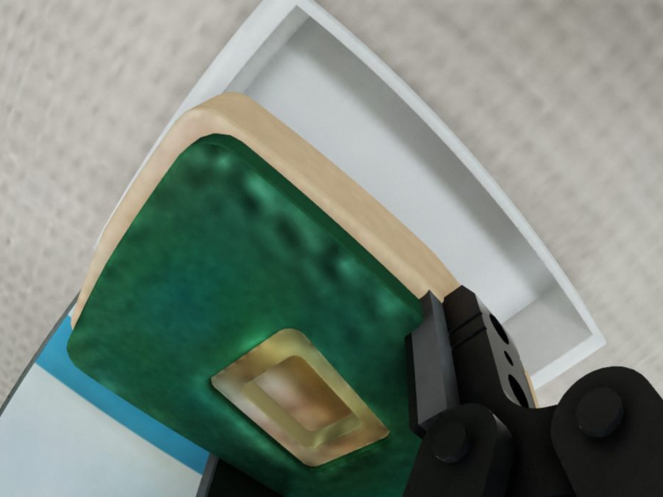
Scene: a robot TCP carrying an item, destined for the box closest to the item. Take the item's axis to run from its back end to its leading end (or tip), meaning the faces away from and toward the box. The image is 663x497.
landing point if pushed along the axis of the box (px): (329, 303)
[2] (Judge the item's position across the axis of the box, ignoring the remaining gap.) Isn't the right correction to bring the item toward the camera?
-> Yes
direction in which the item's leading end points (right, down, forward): [0.13, -0.64, 0.76]
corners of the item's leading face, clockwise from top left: (238, 70), (548, 382), (371, 477), (90, 279)
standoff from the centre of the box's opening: 12 mm
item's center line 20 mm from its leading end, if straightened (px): (316, 382)
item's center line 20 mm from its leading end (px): (316, 383)
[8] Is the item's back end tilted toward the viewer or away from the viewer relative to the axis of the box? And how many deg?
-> 1° away
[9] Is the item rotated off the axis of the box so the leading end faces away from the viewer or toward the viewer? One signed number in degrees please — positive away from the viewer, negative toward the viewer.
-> -1
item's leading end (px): (324, 330)
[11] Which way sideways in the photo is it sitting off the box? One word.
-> left
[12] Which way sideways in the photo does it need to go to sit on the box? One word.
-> right
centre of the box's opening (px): (361, 288)
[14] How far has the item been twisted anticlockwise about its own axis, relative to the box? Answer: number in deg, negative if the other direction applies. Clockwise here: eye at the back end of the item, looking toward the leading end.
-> 0
